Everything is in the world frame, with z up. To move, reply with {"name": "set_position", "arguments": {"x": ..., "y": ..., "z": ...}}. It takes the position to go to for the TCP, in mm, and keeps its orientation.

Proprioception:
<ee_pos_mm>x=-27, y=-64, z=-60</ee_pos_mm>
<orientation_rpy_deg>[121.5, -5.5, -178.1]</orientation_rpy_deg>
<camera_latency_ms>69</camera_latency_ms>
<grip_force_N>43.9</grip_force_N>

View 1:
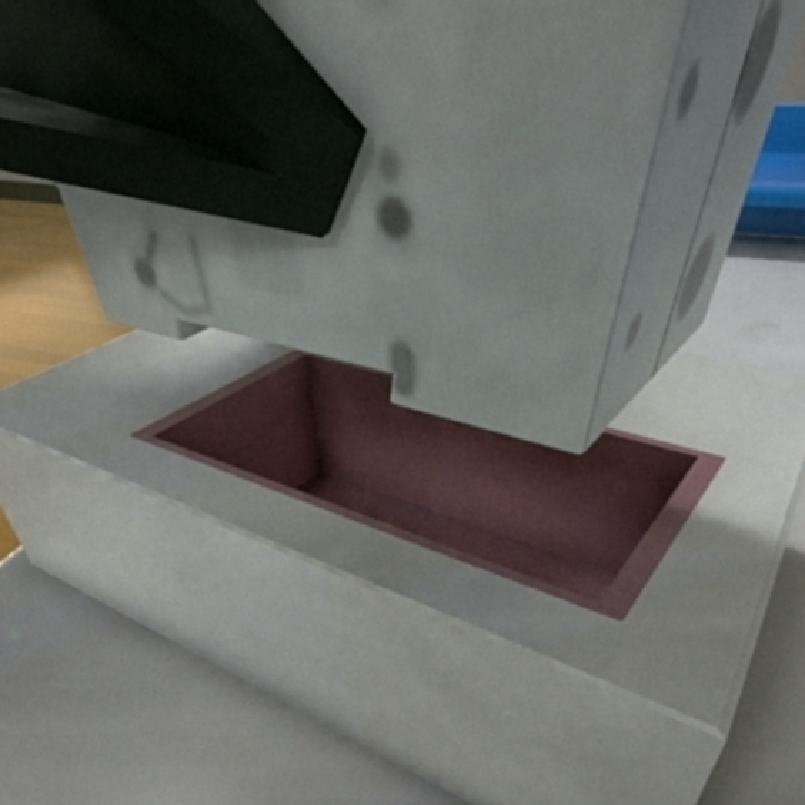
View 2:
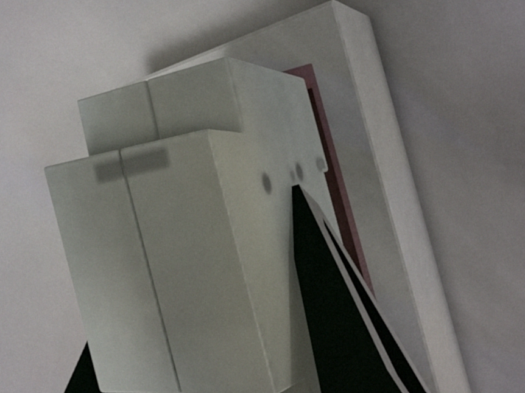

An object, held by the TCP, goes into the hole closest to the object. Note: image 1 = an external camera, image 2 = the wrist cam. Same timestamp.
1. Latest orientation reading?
[121.5, -5.5, -178.1]
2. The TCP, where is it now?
x=-27, y=-64, z=-60
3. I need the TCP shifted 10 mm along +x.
{"name": "set_position", "arguments": {"x": -17, "y": -64, "z": -60}}
